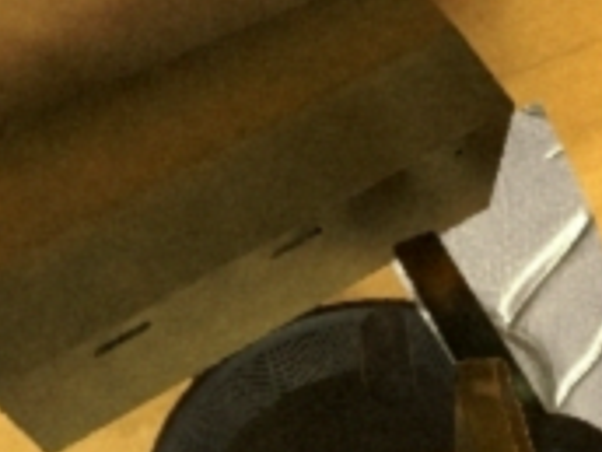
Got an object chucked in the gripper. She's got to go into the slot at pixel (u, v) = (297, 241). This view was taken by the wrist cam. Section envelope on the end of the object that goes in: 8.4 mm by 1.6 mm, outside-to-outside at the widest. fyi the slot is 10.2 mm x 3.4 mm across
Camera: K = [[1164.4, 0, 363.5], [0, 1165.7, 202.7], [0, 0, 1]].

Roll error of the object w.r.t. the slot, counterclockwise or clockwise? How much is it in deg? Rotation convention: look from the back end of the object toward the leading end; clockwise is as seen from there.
Unclear from this view: somewhere between 35° clockwise and 2° clockwise. I'd look again from closer, or from another side.
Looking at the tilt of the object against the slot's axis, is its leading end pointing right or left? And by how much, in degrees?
3° right
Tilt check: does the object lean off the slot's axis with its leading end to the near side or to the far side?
Far side
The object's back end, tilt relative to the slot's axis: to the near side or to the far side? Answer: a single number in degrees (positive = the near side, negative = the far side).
12
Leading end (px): (412, 237)
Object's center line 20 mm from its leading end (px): (470, 330)
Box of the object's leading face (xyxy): [391, 228, 433, 248]
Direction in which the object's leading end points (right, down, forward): [-0.43, -0.72, 0.54]
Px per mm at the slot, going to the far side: 2.1
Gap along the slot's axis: 10 mm
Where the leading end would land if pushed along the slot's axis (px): (382, 193)
